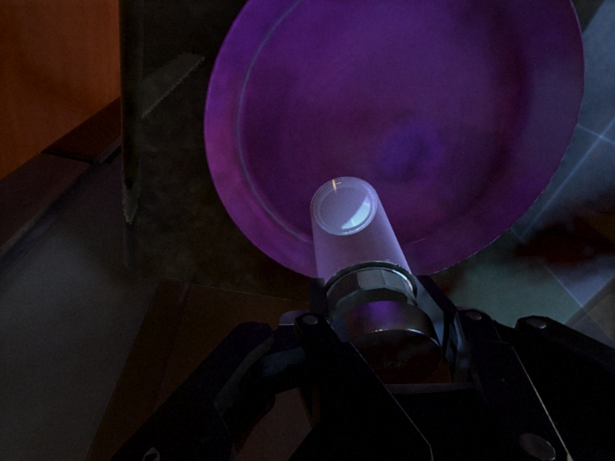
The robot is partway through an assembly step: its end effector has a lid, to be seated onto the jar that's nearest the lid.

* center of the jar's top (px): (373, 317)
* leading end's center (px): (378, 336)
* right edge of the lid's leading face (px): (432, 326)
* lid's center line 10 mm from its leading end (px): (383, 358)
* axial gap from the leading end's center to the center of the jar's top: 7.8 mm
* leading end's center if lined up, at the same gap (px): (377, 332)
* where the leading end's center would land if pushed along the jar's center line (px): (374, 321)
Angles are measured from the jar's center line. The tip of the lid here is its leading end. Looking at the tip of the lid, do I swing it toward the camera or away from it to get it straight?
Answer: Away
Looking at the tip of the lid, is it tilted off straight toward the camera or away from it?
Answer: Toward
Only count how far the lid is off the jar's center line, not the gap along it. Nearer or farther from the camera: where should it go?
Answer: nearer
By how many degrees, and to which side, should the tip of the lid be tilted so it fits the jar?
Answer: 2° to the left
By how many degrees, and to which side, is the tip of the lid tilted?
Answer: 2° to the right
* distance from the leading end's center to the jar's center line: 2.3 mm
